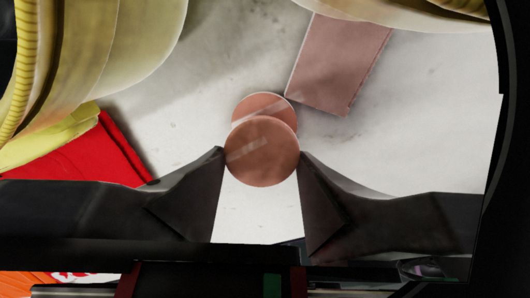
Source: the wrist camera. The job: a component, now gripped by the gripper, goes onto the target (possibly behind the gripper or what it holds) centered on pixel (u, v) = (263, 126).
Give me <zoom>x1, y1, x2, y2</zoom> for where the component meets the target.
<zoom>180, 40, 340, 200</zoom>
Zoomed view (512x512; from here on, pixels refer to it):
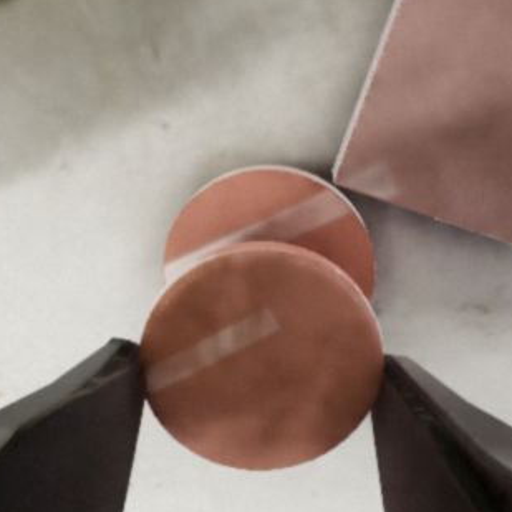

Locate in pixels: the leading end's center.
(261, 356)

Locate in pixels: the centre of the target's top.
(268, 276)

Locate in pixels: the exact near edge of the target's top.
(284, 170)

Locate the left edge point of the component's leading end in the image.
(142, 342)

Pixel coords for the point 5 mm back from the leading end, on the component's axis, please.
(261, 365)

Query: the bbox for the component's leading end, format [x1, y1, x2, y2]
[143, 241, 378, 454]

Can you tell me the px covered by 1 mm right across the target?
3.8

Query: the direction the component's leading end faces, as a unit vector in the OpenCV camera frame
[-0.04, -0.41, 0.91]

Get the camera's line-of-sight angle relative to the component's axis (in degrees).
25°

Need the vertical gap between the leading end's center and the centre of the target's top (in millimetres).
25 mm

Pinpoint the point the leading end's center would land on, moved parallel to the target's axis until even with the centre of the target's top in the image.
(268, 310)

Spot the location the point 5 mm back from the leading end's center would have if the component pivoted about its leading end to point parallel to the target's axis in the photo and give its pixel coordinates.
(259, 367)

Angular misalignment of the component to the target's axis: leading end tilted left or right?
Left

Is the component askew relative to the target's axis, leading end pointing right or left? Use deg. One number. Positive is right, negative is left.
-5

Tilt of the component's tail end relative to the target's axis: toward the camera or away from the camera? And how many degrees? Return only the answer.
Toward, 7°

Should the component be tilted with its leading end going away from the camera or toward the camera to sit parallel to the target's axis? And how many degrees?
Toward, 7°

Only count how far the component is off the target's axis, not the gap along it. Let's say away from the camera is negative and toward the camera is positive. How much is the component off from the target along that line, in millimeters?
-10 mm

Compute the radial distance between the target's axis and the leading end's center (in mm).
10 mm
